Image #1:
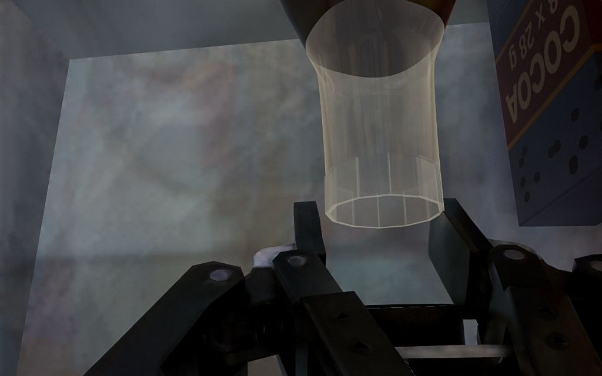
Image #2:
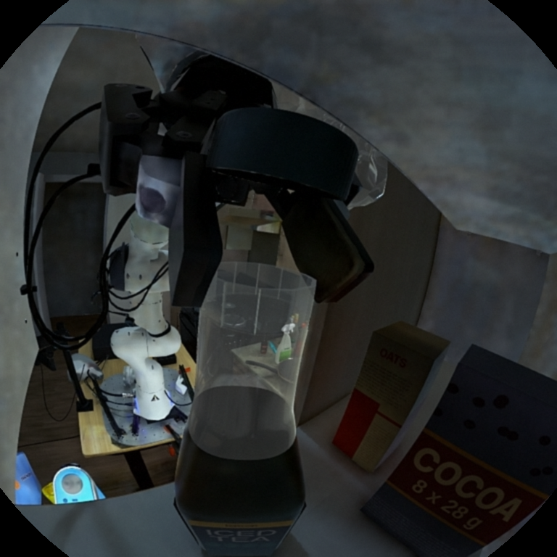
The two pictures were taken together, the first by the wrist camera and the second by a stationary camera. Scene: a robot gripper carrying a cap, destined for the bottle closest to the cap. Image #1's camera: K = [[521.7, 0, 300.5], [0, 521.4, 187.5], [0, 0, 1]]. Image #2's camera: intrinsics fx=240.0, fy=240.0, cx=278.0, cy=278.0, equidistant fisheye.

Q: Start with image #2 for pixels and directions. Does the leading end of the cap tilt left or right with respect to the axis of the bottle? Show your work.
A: Leading end at [275, 183]
10 mm back along its center line: [283, 150]
If it were straight, that would be at [280, 150]
The difference has a component of 3.1 px right
At about 3.5 px/mm, that's 3.1 / 3.5 = 0.9 mm
Its back end leans asin(0.9 / 10) = 5° that way, so its leading end points left
=> left

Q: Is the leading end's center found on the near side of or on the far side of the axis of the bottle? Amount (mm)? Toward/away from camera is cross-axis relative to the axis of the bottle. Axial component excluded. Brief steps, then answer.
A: Image #2: leading end at [275, 183], bottle at [259, 272]
Image #1: leading end at [387, 305], bottle at [384, 213]
Let g be the gap along the axis, d the offset away from image #2's camera, and s the offset to the right in image #2
s ≈ 1.0 mm
In image #2 it looks 25.9 mm out along the axis: 0.98 g + 0.21 d = 25.9
In image #1 it looks -0.5 mm across the axis (right is positive): 0.63 d + 0.78 s = -0.5
Solving: g = 26.9 mm, d = -2.0 mm
=> near side, 2.0 mm

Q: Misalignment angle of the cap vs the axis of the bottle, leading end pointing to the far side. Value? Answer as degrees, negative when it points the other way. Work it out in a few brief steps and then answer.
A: If it were straight, the cap would be seen about 99° from end-on
It's seen about 93° from end-on
Its back end leans 99 - 93 = 6° to the near side, so its leading end points to the far side
=> +6
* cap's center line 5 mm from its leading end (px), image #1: [388, 323]
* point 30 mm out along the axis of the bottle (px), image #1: [389, 315]
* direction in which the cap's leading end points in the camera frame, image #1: [-0.03, -0.98, 0.20]
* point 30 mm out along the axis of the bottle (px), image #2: [273, 174]
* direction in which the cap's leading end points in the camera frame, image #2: [-0.23, 0.92, 0.32]
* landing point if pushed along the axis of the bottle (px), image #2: [262, 274]
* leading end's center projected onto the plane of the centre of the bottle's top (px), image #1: [382, 215]

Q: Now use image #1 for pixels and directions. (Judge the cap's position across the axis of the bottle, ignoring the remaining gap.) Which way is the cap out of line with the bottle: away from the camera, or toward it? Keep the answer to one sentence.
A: It is out of line away from the camera.

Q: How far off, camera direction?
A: 2.3 mm too far from the camera.

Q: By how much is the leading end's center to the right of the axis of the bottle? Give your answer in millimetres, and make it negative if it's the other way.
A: -0.5

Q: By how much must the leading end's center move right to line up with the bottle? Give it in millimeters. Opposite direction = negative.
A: +0.5
